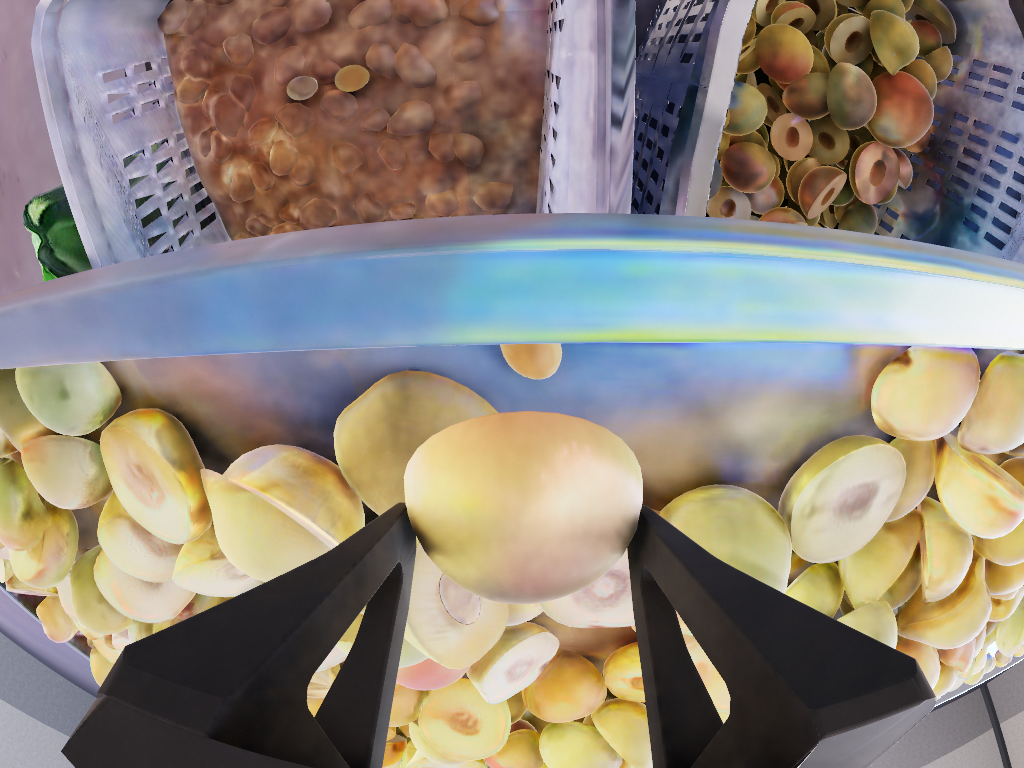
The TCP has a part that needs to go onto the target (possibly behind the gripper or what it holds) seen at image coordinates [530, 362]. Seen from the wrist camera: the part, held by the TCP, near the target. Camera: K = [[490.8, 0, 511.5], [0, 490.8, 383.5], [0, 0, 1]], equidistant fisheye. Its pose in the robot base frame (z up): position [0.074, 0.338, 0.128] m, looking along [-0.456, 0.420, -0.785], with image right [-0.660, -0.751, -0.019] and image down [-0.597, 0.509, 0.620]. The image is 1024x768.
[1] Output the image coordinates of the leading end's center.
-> (524,492)
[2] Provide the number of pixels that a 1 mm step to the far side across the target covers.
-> 2.7
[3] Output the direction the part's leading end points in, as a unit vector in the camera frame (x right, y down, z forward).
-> [0.02, -0.68, 0.73]
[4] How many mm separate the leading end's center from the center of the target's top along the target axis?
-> 46.4 mm
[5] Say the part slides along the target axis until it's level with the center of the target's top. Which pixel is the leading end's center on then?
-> (524,372)
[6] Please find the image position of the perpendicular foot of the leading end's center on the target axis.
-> (533,481)
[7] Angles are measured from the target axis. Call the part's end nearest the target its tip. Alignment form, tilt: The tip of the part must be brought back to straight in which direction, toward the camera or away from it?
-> The tip must be brought back 5° away from the camera.
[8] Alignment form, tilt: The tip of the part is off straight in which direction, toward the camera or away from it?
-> The tip is off straight by 5° toward the camera.
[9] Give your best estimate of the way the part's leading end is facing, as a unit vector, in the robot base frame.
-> [0.06, -0.05, -1.00]
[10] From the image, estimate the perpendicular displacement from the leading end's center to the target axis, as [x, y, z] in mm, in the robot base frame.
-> [1.7, -4.0, 0.0]
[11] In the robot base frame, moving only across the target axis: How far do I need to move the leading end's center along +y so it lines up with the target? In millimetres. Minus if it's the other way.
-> -4.0
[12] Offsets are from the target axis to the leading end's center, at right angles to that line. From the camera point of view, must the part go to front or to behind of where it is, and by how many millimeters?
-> To front, 3.9 mm
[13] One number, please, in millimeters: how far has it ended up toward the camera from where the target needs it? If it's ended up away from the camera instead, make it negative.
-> -3.9 mm
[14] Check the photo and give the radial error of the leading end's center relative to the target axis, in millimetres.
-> 4.3 mm
